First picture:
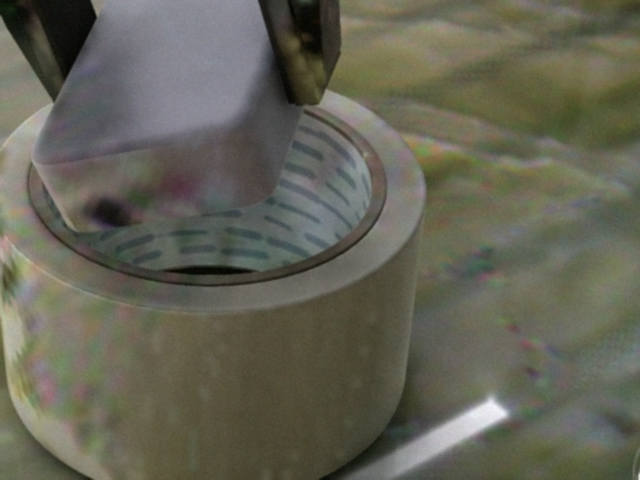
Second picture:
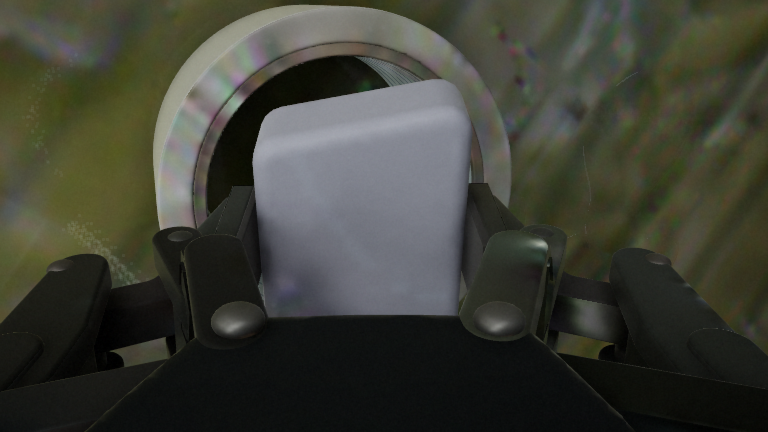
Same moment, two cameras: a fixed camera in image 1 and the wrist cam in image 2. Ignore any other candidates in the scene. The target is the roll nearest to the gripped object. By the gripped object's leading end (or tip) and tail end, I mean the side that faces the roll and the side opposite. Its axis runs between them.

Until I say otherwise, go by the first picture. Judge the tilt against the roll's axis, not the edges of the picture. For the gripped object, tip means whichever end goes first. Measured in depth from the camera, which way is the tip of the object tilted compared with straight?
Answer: Away from the camera
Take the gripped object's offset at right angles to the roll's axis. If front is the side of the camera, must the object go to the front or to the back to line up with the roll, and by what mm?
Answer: To the back, 0.6 mm.
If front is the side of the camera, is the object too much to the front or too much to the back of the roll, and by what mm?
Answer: Too much to the front, 0.6 mm.
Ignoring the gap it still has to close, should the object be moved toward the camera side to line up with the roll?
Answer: No
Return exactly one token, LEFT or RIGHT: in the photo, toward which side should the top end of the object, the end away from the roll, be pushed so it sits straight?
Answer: RIGHT
